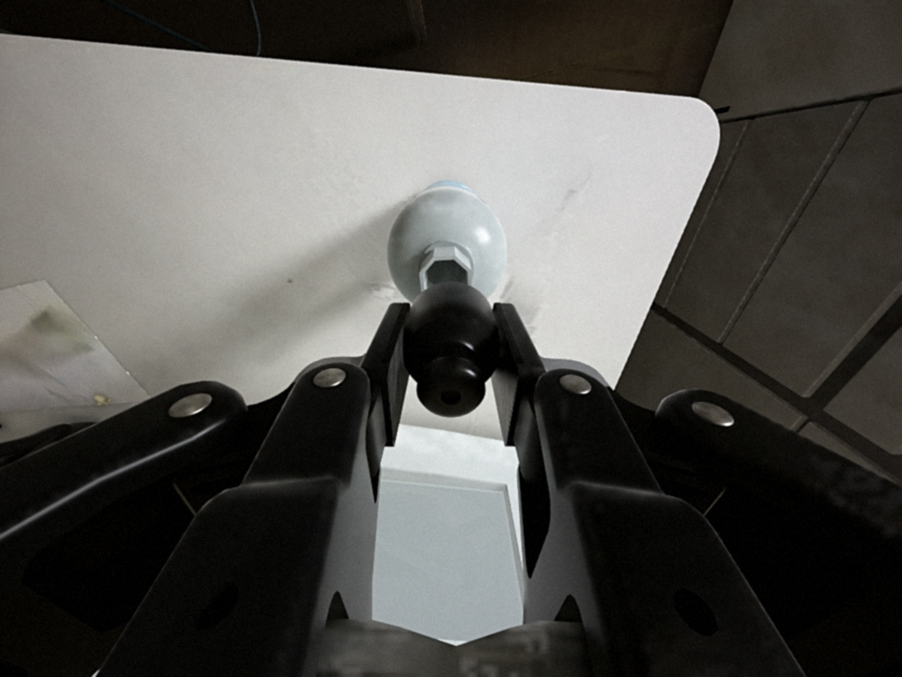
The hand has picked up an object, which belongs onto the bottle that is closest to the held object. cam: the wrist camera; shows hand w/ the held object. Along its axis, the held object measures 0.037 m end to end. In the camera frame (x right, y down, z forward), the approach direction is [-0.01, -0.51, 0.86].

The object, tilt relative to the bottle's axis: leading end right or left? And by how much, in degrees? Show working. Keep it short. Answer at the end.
Leading end at (451, 320)
30 mm back along its center line: (451, 378)
If it were straight, that would be at (451, 378)
The difference has a component of 0.9 px left
At about 4.21 px/mm, that's 0.9 / 4.21 = 0.2 mm
Its tail end leans asin(0.2 / 30) = 0° that way
So: 0°

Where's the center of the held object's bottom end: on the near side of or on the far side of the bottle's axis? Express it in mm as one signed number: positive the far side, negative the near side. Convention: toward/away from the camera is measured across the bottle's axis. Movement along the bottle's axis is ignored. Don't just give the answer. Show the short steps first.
Leading end at (451, 320), bottle at (446, 282)
Gap along the axis ≈ 28.8 mm
Pushed straight on, it lands at (450, 289)
Its miss has a component of 7.0 px to the far side
Scale that way ≈ 2.32 px/mm
Offset = 7.0 / 2.32 = 3.0 mm
So: +3.0

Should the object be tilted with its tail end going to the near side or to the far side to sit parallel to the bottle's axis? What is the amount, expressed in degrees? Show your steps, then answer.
If it were straight, the object would be seen about 27° from end-on
It's seen about 27° from end-on
Its tail end leans 27 - 27 = 0°
So: 0°
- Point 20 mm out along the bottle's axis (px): (445, 301)
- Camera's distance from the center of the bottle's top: 11.9 cm
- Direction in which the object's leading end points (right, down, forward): [0.00, -0.51, 0.86]
